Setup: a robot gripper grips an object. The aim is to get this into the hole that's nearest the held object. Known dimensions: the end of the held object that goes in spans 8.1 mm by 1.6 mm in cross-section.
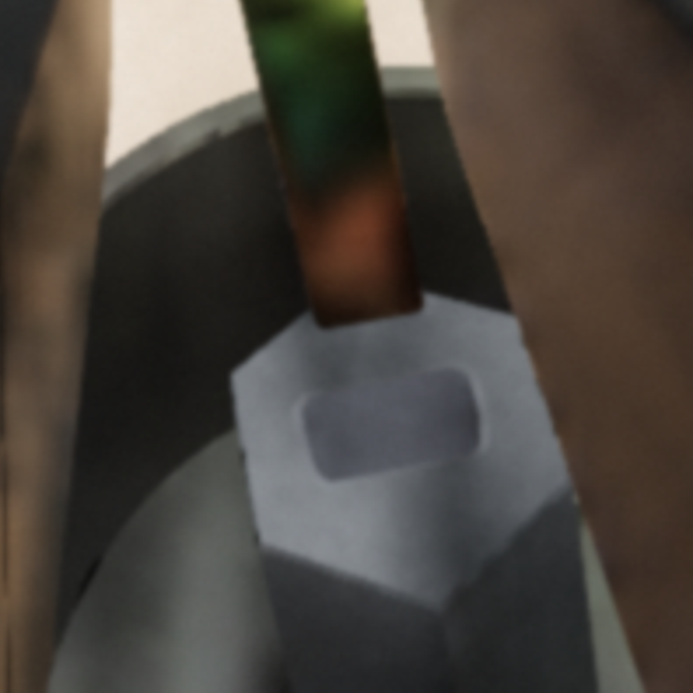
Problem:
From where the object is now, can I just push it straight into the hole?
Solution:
No. Tilt the object's tail end 2 degrees toward the camera, pivoting on its leading end. Twist it 3 degrees counterclockwise, as seen from its tail end. Move the object 4.7 mm away from the camera. Then guide it straight in.
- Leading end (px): (370, 317)
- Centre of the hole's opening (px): (392, 423)
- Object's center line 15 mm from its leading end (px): (336, 162)
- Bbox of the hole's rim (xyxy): [301, 368, 480, 480]
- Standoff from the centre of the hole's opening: 18.5 mm
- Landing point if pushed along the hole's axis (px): (400, 482)
